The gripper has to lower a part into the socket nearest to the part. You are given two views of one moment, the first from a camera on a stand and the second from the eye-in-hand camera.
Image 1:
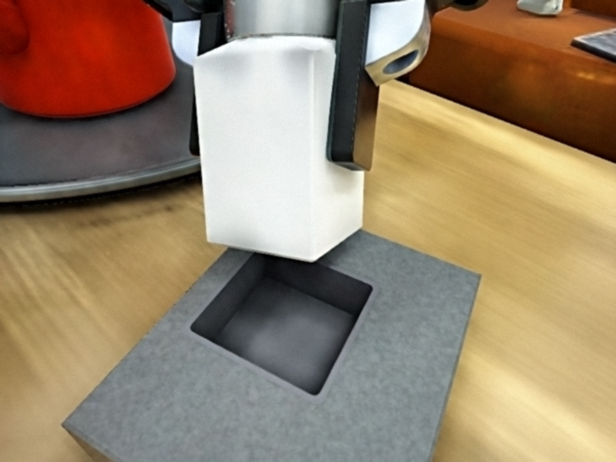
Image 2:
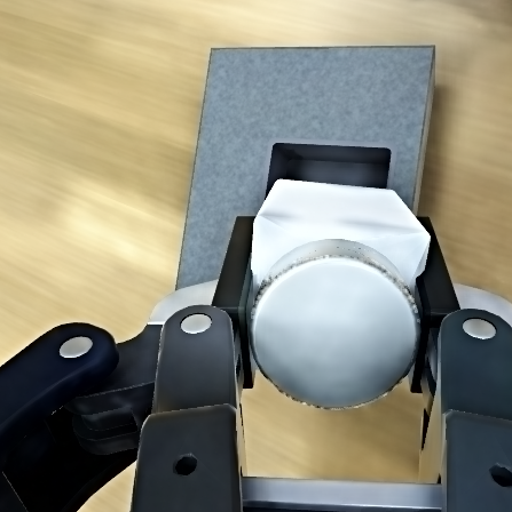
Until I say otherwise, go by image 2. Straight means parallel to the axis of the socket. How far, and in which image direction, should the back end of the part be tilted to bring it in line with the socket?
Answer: 11° to the left

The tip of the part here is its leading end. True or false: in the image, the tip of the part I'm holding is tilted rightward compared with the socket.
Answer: False

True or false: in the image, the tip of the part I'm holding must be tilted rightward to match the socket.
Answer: True

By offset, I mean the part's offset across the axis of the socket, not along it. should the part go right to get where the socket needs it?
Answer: no

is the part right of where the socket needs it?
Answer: yes

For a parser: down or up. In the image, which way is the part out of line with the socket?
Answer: down

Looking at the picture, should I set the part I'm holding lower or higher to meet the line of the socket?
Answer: higher

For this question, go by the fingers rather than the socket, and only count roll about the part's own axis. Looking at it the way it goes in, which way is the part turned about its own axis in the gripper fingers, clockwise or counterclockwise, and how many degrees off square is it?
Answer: 6° clockwise

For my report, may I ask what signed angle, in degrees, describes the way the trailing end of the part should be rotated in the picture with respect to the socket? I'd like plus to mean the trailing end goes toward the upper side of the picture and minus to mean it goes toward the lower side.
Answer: +24°
